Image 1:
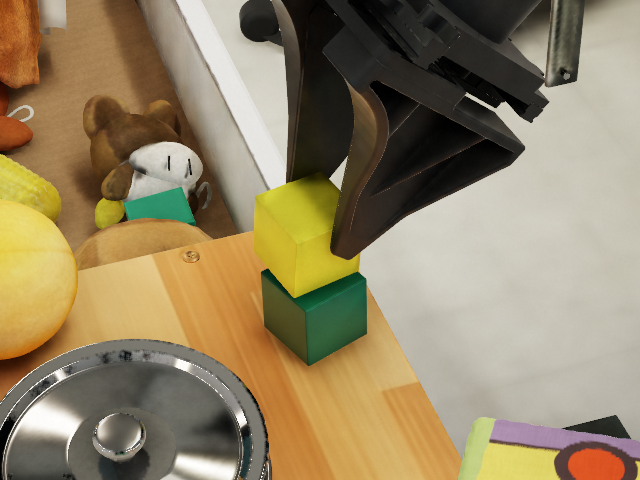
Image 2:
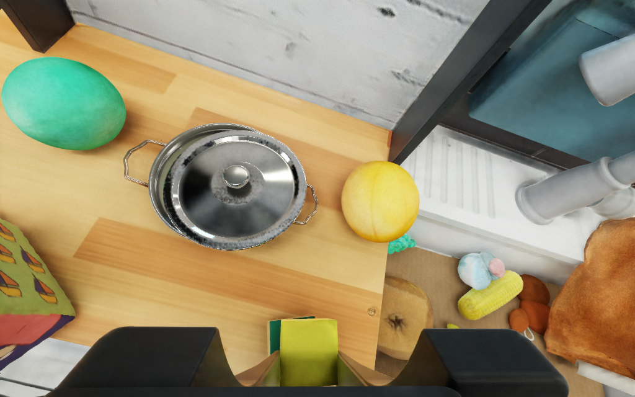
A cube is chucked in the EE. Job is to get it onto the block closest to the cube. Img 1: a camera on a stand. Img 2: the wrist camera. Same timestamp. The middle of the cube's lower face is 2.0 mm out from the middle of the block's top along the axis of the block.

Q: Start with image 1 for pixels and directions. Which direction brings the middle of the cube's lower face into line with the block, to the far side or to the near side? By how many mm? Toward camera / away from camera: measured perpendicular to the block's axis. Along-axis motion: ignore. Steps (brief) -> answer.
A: Leading end at (306, 261), block at (313, 274)
Gap along the axis ≈ 2.0 mm
Pushed straight on, it lands at (306, 265)
Its miss has a component of 9.8 px to the far side
Scale that way ≈ 1.76 px/mm
Offset = 9.8 / 1.76 = 5.6 mm
=> near side, 5.6 mm
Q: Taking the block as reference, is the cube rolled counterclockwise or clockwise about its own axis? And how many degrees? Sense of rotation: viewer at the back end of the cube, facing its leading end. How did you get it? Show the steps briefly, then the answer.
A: Across its leading end, its midline runs from (272, 275) to (338, 247)
Matched to the block, that would run from (274, 276) to (336, 246)
So it's rolled about 4° clockwise
=> clockwise, 4°
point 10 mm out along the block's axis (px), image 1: (312, 254)
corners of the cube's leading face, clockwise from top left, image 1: (252, 251), (317, 224), (359, 271), (293, 299)
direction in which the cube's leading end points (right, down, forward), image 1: [-0.05, 0.72, 0.69]
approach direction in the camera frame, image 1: [0.02, 0.76, 0.65]
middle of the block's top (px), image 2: (294, 344)
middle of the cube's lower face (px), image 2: (304, 345)
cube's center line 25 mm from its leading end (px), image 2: (309, 351)
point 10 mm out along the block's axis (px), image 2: (296, 345)
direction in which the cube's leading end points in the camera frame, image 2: [-0.14, 0.38, 0.92]
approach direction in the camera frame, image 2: [-0.22, 0.40, 0.89]
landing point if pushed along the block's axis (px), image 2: (304, 345)
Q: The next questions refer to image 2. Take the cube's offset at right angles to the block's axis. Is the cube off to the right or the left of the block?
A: It's off to the right.
